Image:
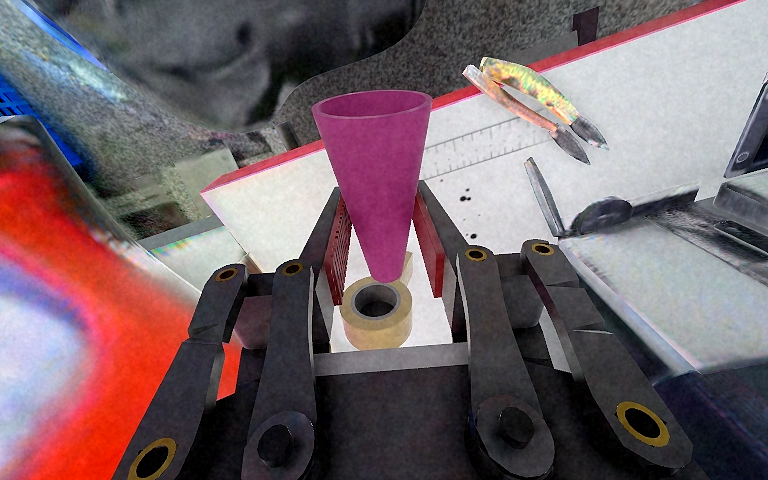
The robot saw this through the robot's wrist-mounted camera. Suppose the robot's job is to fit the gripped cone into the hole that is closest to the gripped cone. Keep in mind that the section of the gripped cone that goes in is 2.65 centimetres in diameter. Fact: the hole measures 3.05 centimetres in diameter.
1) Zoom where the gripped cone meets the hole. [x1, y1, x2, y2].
[240, 90, 500, 350]
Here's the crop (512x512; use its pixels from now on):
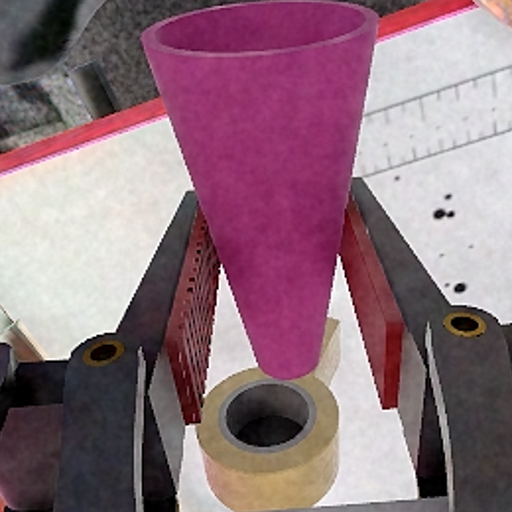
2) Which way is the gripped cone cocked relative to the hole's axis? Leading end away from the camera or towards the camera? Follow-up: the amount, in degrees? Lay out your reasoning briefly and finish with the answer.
If it were straight, the gripped cone would be seen about 49° from end-on
It's seen about 44° from end-on
Its tail end leans 49 - 44 = 5° towards the camera, so its leading end points away from the camera
Answer: Away, 5°
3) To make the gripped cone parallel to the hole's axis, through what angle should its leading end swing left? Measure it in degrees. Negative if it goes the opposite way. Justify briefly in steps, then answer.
Leading end at (288, 355)
50 mm back along its center line: (275, 227)
If it were straight, that would be at (277, 220)
The difference has a component of 2.9 px left
At about 3.61 px/mm, that's 2.9 / 3.61 = 0.8 mm
Its tail end leans asin(0.8 / 50) = 1° that way, so its leading end points right
Answer: 1
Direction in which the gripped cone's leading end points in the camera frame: [0.07, 0.77, 0.63]
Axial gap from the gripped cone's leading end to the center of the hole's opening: 26.8 mm
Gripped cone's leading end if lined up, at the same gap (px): (260, 357)
